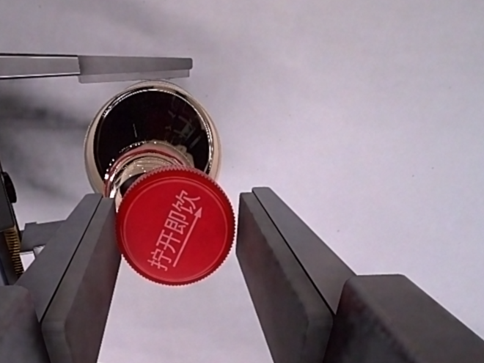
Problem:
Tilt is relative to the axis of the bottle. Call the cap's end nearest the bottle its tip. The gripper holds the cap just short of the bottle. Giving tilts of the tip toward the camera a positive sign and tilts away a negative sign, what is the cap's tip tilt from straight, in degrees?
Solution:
-10°
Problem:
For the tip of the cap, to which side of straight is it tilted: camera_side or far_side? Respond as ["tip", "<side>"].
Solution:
["tip", "far_side"]
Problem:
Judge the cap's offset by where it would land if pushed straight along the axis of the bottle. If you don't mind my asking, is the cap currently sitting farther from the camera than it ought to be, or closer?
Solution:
closer
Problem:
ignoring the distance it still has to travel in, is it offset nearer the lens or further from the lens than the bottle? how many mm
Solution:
nearer the lens, 0.8 mm
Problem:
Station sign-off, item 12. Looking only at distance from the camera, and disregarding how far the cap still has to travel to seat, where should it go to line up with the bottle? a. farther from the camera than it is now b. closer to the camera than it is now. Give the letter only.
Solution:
a
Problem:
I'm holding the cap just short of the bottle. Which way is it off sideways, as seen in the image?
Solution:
Right.
